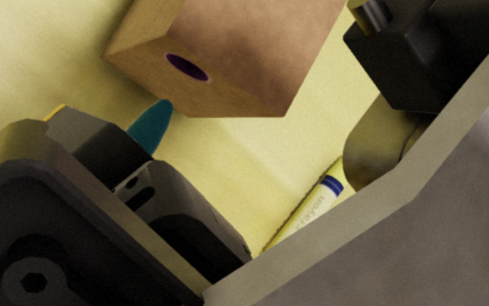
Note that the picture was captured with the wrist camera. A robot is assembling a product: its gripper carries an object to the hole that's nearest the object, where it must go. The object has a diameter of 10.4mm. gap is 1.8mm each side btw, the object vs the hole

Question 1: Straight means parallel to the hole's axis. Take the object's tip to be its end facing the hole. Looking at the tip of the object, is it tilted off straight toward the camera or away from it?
Away

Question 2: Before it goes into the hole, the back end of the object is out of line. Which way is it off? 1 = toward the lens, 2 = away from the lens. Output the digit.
1

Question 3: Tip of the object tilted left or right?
Right

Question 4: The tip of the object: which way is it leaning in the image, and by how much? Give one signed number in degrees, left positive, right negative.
-5.4°
